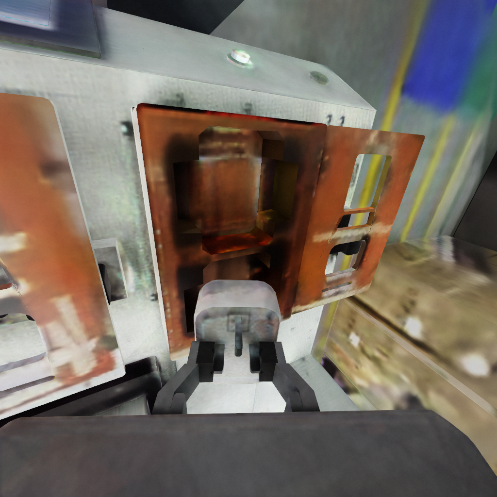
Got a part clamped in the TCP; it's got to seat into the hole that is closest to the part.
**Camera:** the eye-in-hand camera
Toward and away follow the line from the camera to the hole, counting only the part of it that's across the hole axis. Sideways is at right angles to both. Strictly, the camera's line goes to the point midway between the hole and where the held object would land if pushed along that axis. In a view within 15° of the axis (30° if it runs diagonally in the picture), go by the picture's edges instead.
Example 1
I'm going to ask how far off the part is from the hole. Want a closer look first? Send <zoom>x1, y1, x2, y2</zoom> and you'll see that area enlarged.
<zoom>80, 200, 340, 460</zoom>
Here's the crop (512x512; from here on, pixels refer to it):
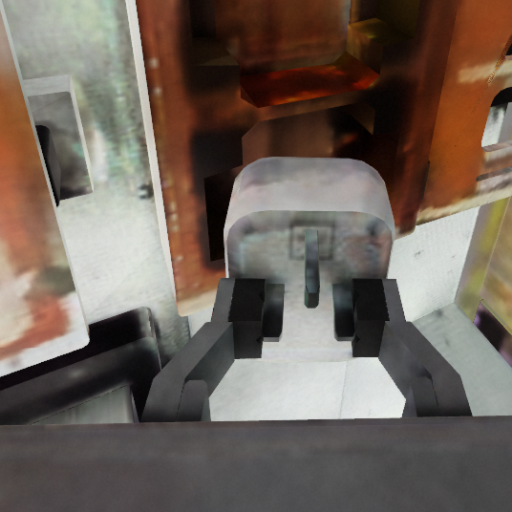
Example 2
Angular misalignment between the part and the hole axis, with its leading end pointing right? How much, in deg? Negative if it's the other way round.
22.1
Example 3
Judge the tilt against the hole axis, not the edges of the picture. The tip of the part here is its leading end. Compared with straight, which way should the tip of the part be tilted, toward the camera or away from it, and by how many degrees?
Toward the camera, 10.6°
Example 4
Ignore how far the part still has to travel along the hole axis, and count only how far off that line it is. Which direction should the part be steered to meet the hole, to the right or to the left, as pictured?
It should be steered to the right.
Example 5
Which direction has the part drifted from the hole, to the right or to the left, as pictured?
It has drifted to the left.
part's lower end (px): (307, 232)
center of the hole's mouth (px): (309, 192)
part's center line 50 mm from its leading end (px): (307, 354)
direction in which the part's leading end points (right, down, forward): [-0.05, -0.47, 0.88]
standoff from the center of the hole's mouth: 0.0214 m
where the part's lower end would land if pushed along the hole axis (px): (287, 200)
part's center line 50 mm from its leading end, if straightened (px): (373, 338)
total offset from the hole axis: 0.0111 m
